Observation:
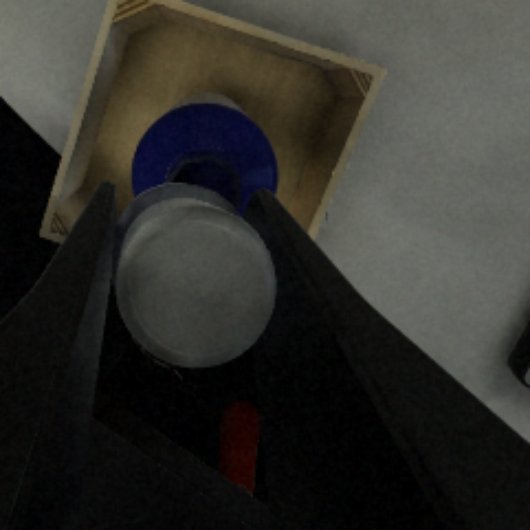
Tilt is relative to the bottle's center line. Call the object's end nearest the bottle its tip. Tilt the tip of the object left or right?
Right

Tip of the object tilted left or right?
Left

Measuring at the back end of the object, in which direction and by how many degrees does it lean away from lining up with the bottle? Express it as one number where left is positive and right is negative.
-7°

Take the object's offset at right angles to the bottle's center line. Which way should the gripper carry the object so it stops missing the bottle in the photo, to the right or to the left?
It should carry it to the right.

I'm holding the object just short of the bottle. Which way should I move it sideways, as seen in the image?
Right.

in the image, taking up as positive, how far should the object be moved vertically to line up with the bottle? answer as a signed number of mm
+4 mm

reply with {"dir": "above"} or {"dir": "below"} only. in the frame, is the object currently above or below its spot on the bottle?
{"dir": "below"}

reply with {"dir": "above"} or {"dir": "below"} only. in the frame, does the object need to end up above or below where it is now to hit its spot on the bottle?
{"dir": "above"}

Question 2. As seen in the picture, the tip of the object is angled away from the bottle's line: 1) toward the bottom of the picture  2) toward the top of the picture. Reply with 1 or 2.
1

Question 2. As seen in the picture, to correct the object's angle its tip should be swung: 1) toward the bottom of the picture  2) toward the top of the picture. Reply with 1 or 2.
2

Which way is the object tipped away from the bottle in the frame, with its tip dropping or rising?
dropping
